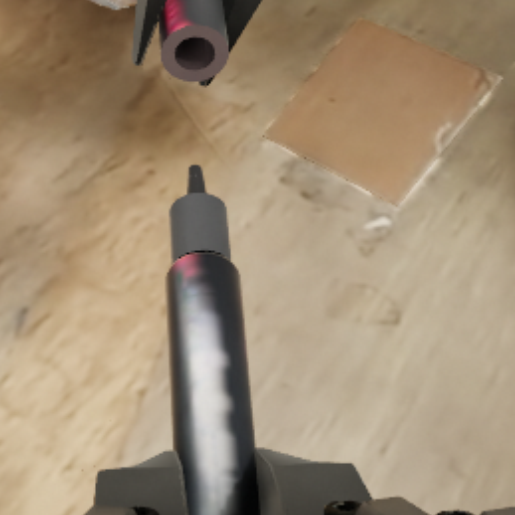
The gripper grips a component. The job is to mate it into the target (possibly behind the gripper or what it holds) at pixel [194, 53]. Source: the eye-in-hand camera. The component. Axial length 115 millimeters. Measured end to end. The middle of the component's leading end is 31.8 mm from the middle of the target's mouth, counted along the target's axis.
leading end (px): [194, 168]
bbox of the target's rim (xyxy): [174, 36, 214, 70]
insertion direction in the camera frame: [-0.03, -0.62, 0.78]
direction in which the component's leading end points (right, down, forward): [-0.02, -0.71, 0.71]
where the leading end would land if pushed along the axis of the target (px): [186, 80]
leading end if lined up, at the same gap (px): [203, 140]
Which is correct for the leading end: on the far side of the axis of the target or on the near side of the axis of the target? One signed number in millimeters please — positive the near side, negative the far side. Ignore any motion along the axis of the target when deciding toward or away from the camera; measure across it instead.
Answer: -7
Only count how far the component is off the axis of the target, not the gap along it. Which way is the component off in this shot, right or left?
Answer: It's off to the left.
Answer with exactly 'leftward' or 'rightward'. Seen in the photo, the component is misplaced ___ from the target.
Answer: leftward
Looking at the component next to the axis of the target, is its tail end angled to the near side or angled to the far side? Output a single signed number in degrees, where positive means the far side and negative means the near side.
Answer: +7
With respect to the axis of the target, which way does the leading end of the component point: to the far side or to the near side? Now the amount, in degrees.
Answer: near side, 7°
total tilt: 7°
